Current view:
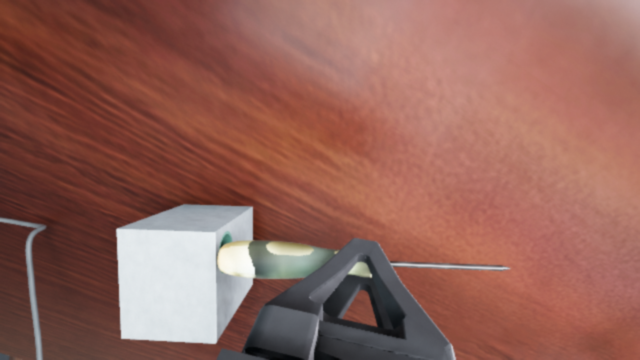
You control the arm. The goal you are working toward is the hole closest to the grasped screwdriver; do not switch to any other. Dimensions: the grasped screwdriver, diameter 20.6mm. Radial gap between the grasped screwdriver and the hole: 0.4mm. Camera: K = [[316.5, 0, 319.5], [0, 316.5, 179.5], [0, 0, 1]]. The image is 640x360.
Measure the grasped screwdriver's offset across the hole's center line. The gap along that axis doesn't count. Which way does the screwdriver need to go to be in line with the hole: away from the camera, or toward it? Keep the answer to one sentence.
It needs to go away from the camera.

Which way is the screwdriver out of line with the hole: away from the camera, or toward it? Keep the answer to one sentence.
It is out of line toward the camera.

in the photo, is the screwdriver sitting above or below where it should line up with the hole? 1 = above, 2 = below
2

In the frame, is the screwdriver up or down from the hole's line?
It's down from the line in the frame.
